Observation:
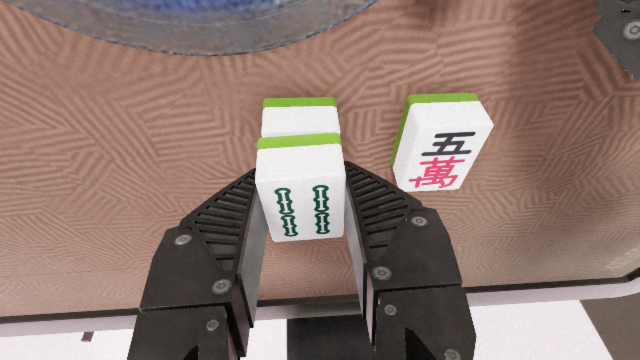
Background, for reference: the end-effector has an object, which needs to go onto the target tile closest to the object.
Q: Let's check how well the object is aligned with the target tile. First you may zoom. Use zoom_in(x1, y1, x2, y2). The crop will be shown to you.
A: zoom_in(240, 70, 400, 230)
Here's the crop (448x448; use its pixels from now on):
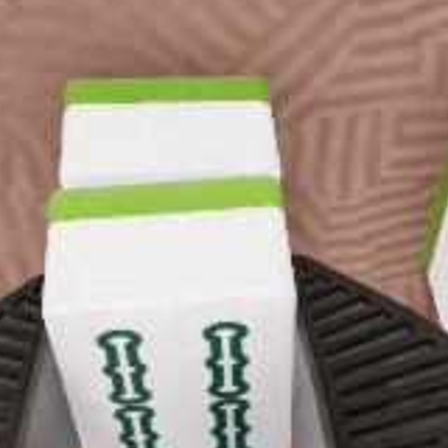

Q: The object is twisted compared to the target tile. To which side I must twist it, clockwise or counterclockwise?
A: Clockwise

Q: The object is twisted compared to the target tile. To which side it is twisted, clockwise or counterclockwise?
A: Counterclockwise

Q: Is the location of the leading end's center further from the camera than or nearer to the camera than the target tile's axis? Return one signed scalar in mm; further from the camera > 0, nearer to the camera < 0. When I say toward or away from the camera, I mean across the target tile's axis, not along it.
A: -1.8
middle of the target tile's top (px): (173, 274)
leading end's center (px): (176, 282)
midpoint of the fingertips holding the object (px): (178, 333)
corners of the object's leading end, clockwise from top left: (47, 185), (279, 169), (276, 358), (94, 371)
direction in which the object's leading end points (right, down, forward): [-0.07, -0.77, 0.63]
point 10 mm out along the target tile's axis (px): (175, 317)
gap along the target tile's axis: 3.5 mm
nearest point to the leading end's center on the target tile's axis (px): (173, 289)
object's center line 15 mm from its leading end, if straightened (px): (179, 350)
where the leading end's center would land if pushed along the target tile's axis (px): (175, 267)
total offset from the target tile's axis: 1.8 mm
